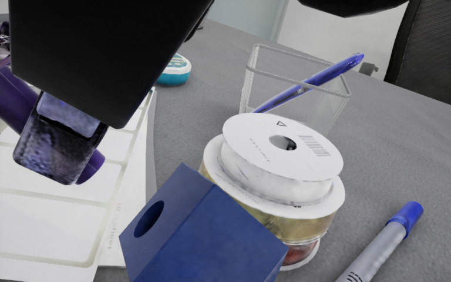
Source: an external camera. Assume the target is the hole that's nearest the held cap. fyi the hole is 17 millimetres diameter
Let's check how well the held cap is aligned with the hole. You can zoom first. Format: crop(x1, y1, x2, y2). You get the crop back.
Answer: crop(0, 2, 280, 282)
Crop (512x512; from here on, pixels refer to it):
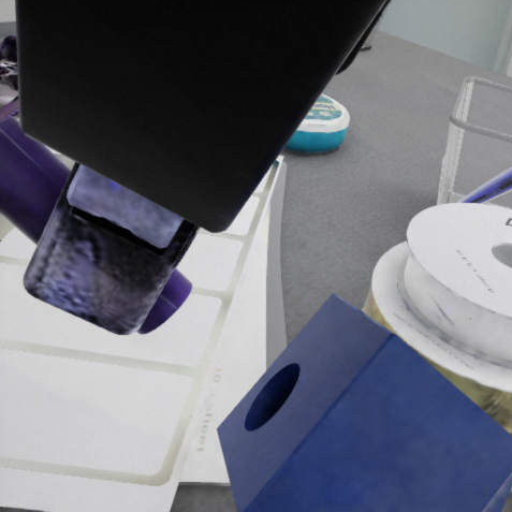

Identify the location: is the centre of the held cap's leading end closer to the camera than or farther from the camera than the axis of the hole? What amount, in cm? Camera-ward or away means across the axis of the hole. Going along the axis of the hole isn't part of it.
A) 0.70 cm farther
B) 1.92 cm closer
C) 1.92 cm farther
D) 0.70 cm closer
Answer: A

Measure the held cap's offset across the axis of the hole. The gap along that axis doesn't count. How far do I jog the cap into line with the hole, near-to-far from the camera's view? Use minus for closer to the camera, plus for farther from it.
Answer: -7.0 mm

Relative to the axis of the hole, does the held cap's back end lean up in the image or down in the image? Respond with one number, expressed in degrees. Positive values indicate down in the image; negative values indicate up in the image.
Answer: -4

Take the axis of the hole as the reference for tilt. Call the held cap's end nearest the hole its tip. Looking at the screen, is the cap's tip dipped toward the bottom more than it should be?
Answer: Yes

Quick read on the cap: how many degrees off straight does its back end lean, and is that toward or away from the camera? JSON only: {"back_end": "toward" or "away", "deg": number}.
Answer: {"back_end": "toward", "deg": 7}

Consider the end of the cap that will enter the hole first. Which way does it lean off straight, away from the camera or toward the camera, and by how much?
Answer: Away from the camera, 7°
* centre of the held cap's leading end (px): (166, 308)
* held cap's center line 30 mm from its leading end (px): (48, 202)
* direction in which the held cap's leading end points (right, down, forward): [0.57, 0.69, 0.43]
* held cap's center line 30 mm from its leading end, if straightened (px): (39, 211)
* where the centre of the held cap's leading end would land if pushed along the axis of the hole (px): (267, 385)
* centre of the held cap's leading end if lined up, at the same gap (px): (166, 316)
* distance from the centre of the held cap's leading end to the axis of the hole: 0.71 cm
